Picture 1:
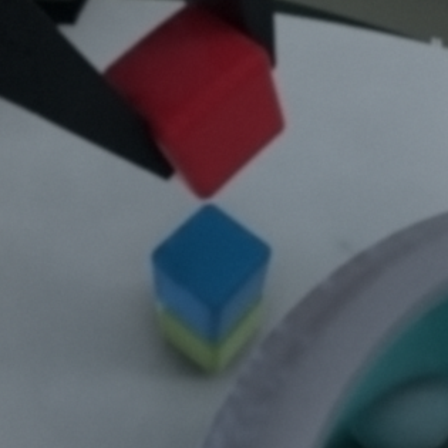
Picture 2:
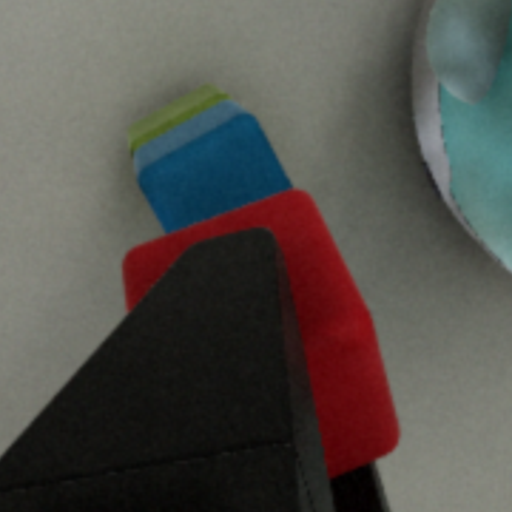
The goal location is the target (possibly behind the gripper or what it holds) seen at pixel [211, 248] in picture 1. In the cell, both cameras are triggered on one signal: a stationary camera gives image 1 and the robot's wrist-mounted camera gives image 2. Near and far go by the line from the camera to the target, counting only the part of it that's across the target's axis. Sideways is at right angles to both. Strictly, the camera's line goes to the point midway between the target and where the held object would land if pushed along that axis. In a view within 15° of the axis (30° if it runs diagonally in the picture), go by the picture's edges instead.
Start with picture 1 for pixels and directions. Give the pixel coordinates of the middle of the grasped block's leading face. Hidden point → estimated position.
(212, 135)

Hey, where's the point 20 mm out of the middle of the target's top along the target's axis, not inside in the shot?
(215, 203)

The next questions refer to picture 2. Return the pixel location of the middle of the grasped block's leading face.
(235, 274)

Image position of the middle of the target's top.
(226, 201)

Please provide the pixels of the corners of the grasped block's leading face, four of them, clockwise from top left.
(117, 245), (302, 177), (336, 299), (173, 362)

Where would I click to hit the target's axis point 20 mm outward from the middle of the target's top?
(245, 232)

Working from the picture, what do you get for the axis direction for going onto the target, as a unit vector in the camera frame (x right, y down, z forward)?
[-0.22, -0.07, 0.97]

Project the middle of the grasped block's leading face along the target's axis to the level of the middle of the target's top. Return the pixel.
(200, 204)

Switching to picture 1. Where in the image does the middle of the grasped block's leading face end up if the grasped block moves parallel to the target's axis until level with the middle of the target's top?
(205, 234)

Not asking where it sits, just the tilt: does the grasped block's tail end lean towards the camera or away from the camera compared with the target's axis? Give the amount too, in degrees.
Towards, 12.0°

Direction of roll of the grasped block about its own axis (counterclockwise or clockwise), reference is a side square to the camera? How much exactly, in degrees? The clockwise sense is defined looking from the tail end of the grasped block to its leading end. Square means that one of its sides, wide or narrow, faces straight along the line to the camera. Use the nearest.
Counterclockwise, 17.1°

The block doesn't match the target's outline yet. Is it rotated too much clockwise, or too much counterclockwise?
It's rotated too much clockwise.

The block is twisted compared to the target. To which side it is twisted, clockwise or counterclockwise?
Clockwise

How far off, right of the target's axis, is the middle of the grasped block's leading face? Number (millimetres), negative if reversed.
-2.1

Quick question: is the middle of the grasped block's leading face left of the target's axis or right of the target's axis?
Left

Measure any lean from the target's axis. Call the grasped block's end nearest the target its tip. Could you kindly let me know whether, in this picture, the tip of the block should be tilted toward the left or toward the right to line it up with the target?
The tip should be tilted toward the left.

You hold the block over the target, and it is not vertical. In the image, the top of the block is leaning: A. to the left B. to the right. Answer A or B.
A

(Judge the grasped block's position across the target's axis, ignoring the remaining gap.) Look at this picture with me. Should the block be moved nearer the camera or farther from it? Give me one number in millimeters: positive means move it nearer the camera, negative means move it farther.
+4.5 mm

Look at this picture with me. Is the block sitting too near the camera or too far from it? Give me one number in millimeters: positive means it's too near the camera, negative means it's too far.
-4.5 mm
